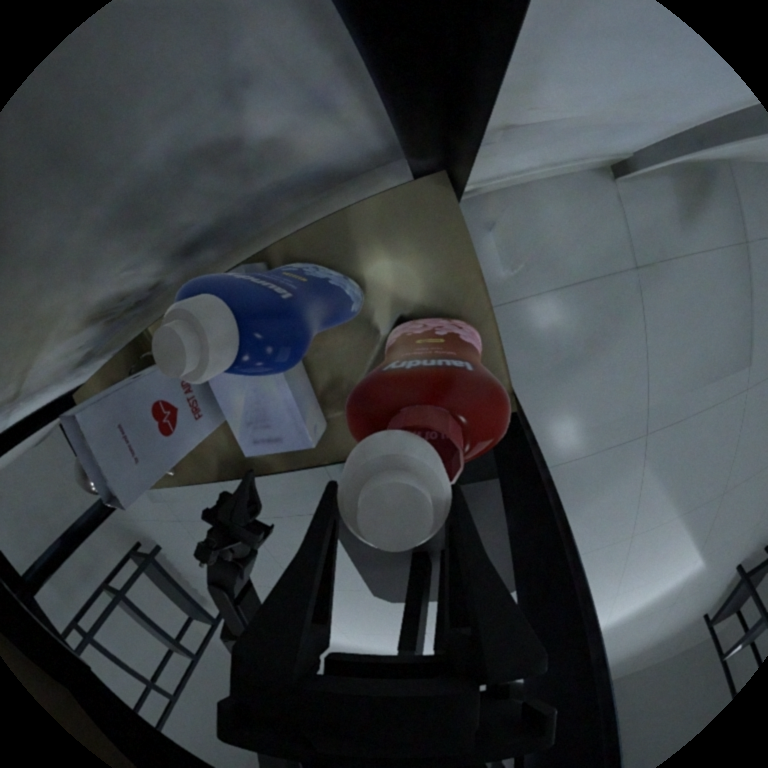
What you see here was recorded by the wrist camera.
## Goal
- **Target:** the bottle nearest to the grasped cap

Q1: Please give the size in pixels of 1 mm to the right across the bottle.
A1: 2.1
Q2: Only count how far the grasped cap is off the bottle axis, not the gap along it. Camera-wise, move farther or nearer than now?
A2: Nearer
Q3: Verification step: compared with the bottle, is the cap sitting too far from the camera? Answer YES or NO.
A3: YES
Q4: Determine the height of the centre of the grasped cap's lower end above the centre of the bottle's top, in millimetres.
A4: 16.2
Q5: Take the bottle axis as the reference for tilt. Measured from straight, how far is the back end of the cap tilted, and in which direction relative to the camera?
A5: 19°, toward the camera
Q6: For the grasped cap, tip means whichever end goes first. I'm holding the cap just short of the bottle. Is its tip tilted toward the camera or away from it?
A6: Away from the camera.
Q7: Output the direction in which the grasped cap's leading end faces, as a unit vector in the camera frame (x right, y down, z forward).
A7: [0.02, -0.08, 1.00]
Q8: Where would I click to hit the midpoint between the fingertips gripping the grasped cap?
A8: (393, 487)
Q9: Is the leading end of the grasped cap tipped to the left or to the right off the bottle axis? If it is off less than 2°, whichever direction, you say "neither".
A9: Left
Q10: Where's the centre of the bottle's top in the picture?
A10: (421, 461)
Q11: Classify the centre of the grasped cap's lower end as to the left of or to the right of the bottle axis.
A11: Left
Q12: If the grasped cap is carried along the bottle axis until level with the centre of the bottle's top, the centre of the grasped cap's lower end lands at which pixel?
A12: (398, 461)
